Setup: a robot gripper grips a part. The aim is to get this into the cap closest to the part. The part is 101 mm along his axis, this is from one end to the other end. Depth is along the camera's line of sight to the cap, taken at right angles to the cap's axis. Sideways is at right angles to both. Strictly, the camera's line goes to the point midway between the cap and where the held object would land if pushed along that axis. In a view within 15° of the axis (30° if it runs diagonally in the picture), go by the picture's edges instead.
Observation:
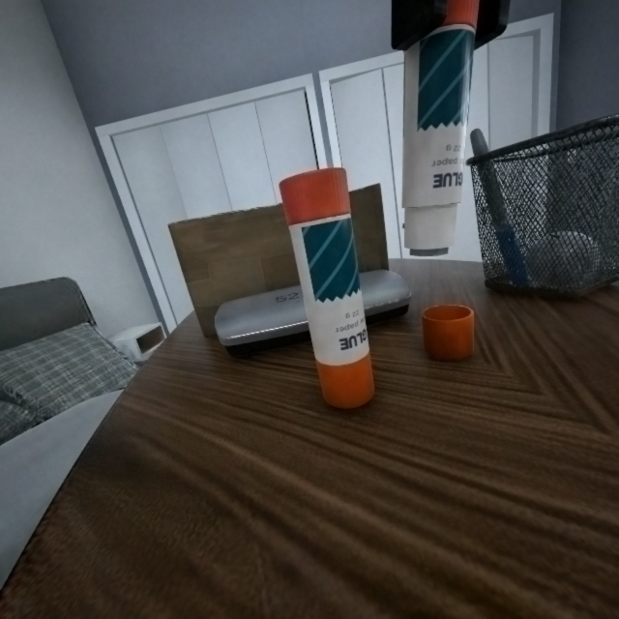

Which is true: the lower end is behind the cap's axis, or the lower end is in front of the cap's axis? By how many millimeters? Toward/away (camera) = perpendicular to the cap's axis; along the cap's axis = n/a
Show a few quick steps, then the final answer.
Lower end at (427, 253), cap at (446, 312)
Gap along the axis ≈ 35.6 mm
Pushed straight in, it lands at (431, 317)
Its miss has a component of 4.7 px toward the viewer
Scale that way ≈ 0.65 px/mm
Offset = 4.7 / 0.65 = 7.2 mm
So: 7.2 mm in front
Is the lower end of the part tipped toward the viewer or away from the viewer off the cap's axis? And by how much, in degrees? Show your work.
If it were straight, the part would be seen about 81° from end-on
It's seen about 80° from end-on
Its top leans 81 - 80 = 1° toward the viewer, so its lower end points away from the viewer
So: 1° away
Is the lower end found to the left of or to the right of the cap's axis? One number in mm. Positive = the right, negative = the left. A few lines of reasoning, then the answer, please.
Lower end at (427, 253), cap at (446, 312)
Gap along the axis ≈ 35.6 mm
Pushed straight in, it lands at (431, 317)
Its miss has a component of 14.6 px to the left
Scale that way ≈ 1.99 px/mm
Offset = 14.6 / 1.99 = 7.3 mm
So: -7.3
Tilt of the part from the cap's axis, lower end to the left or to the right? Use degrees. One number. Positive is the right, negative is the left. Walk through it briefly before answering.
Lower end at (427, 253)
50 mm back along its center line: (433, 141)
If it were straight, that would be at (421, 144)
The difference has a component of 12.3 px to the right
At about 2.48 px/mm, that's 12.3 / 2.48 = 5.0 mm
Its top leans asin(5.0 / 50) = 6° that way, so its lower end points to the left
So: -6
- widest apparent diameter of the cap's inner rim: 47 px
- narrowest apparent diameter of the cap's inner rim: 15 px
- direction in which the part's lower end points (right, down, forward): [0.10, 0.94, 0.34]
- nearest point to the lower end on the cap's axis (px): (443, 249)
